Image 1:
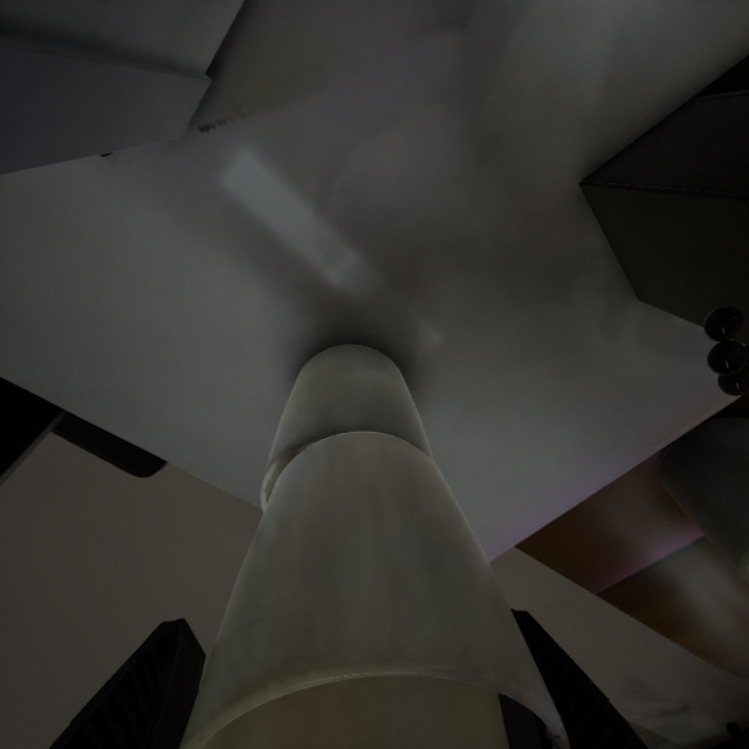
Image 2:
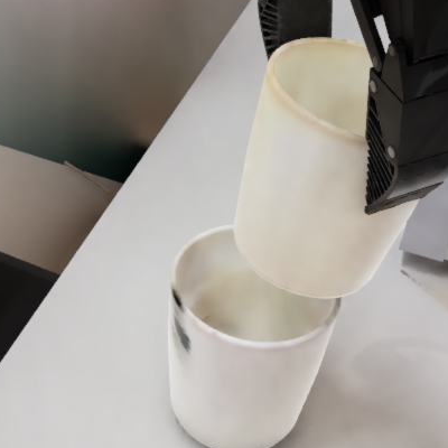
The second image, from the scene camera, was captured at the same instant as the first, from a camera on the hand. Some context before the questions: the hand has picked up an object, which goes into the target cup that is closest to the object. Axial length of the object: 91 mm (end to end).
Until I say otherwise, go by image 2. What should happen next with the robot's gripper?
Swing the object's tail end 7° left and 4° to the near side, pivoting on its leading end. Shift the object 18.2 mm left and 7.5 mm to the near side. Then push it straight in.
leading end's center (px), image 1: (360, 500)
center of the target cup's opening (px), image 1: (351, 501)
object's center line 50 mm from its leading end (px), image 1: (366, 615)
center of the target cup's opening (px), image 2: (256, 280)
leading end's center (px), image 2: (301, 251)
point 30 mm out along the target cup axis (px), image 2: (264, 233)
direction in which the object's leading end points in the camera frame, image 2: [-0.21, 0.79, 0.58]
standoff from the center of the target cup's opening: 17.3 mm
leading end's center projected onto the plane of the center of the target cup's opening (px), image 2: (296, 277)
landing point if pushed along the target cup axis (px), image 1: (359, 469)
